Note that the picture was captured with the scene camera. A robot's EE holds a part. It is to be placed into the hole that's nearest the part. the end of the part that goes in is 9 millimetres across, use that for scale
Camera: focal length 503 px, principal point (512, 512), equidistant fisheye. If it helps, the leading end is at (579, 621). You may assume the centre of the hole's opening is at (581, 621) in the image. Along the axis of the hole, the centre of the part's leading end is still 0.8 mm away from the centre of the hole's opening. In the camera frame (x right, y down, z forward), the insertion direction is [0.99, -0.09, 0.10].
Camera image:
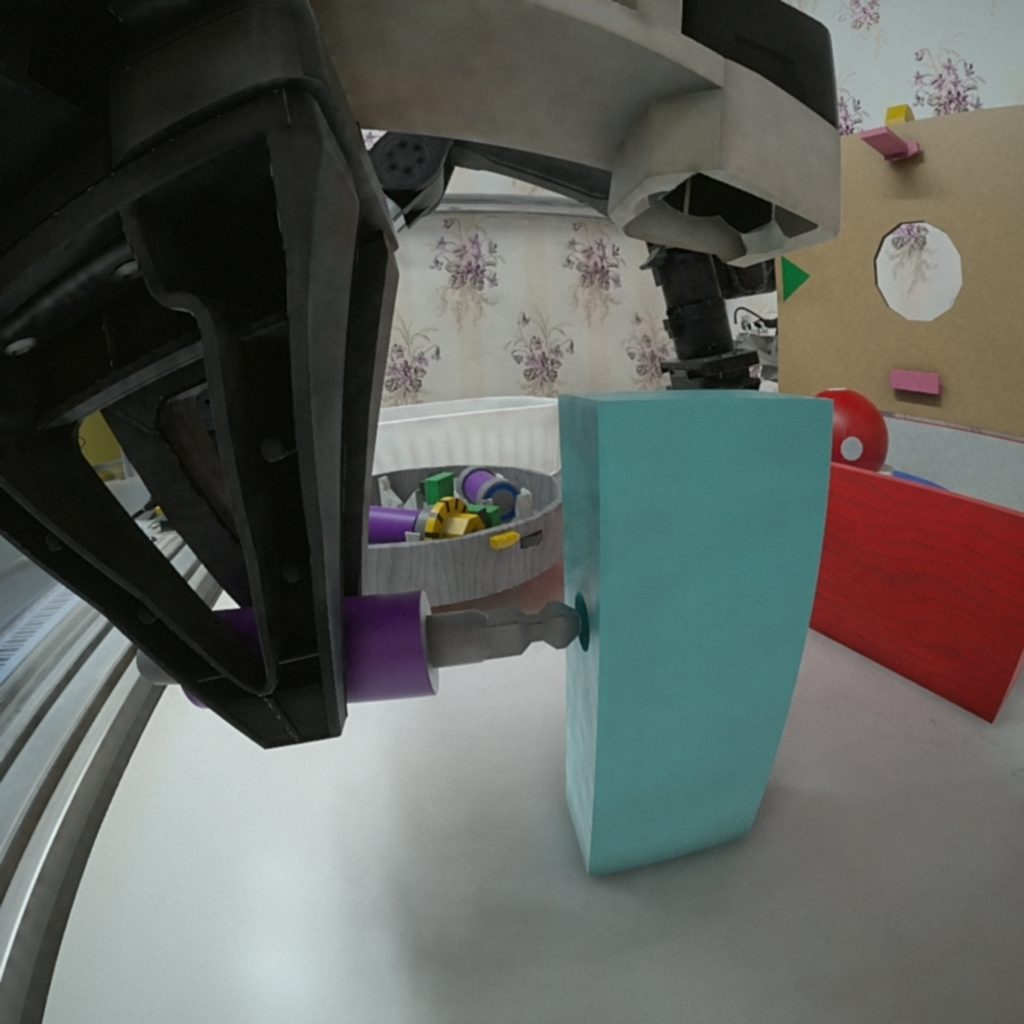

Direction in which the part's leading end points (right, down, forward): [0.99, -0.13, 0.08]
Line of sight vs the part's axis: 80°
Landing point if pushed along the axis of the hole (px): (583, 620)
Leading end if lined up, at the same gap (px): (577, 622)
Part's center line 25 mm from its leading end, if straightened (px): (429, 637)

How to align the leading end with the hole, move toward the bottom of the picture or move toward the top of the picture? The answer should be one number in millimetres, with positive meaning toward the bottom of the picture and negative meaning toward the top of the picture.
+0.1

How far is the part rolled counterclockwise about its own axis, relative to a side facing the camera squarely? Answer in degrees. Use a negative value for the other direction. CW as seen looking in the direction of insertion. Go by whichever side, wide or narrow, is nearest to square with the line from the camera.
-28

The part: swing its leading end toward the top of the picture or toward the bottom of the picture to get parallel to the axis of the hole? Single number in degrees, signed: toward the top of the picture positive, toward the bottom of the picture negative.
-2

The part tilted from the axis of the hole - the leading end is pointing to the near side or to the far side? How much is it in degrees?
2° to the near side

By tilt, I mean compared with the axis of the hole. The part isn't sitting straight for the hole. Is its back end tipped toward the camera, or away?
Away

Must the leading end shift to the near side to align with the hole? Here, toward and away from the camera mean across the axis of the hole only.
No
